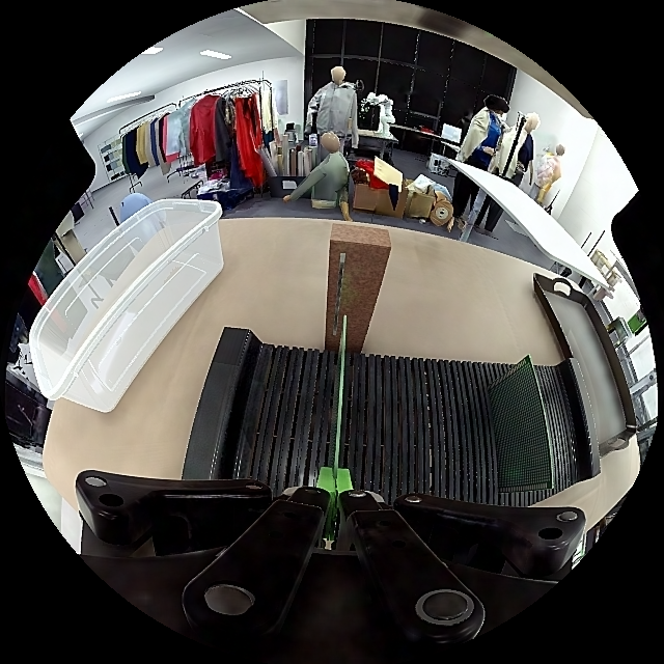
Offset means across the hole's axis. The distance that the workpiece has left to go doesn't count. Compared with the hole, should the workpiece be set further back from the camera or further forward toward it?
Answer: Further forward
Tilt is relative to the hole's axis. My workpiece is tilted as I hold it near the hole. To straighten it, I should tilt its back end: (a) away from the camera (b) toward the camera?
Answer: a
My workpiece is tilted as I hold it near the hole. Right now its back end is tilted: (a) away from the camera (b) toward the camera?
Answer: b
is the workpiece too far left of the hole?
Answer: no
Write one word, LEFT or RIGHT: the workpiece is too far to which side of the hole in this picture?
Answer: RIGHT
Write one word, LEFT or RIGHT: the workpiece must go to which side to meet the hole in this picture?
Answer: LEFT
